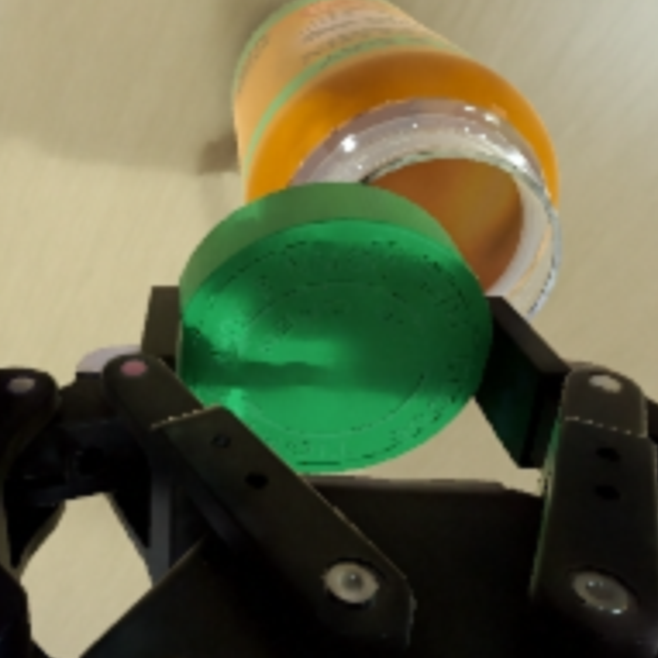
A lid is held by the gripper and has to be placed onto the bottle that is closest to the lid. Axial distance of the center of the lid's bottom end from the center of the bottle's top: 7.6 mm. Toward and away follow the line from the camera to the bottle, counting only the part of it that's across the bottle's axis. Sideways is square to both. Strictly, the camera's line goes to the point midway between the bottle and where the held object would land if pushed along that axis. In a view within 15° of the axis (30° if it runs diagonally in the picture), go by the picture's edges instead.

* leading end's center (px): (318, 316)
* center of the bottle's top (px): (431, 271)
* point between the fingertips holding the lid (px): (316, 316)
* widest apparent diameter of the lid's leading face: 296 px
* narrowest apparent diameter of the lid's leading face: 238 px
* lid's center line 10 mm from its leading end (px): (324, 341)
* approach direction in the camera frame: [0.03, -0.48, 0.88]
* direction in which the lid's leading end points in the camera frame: [0.00, -0.52, 0.86]
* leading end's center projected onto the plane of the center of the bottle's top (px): (313, 300)
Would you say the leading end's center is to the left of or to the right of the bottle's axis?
left
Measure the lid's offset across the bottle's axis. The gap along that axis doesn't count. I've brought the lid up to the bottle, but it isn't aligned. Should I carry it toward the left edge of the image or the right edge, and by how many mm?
The right edge, 28.9 mm
